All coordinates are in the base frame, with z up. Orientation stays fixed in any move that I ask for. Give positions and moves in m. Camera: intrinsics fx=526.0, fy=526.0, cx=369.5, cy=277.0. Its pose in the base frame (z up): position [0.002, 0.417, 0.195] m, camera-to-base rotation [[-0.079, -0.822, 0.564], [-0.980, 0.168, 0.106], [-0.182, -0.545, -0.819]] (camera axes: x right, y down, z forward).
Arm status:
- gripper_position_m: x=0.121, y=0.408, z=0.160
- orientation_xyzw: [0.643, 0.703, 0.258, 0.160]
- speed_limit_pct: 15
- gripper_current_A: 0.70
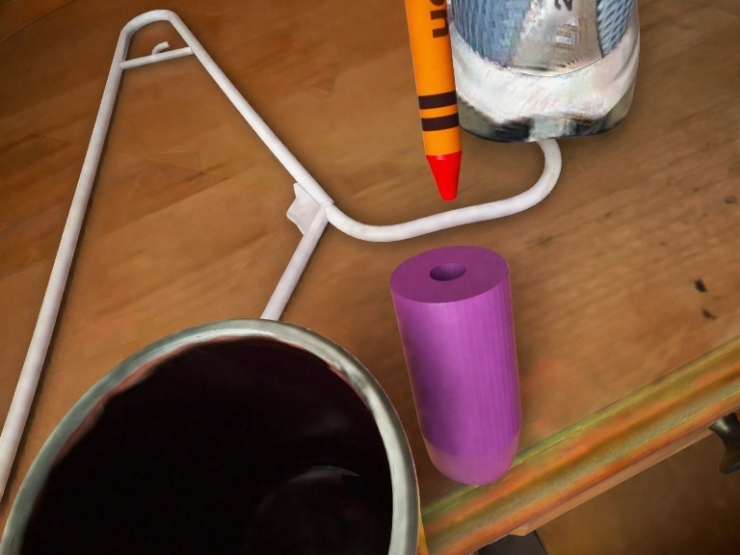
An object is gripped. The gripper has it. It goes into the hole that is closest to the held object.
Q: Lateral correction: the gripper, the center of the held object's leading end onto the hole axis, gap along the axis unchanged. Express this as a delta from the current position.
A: x=-0.001, y=0.003, z=0.001

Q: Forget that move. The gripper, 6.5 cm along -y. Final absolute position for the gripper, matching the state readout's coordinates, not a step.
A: x=0.121, y=0.343, z=0.160
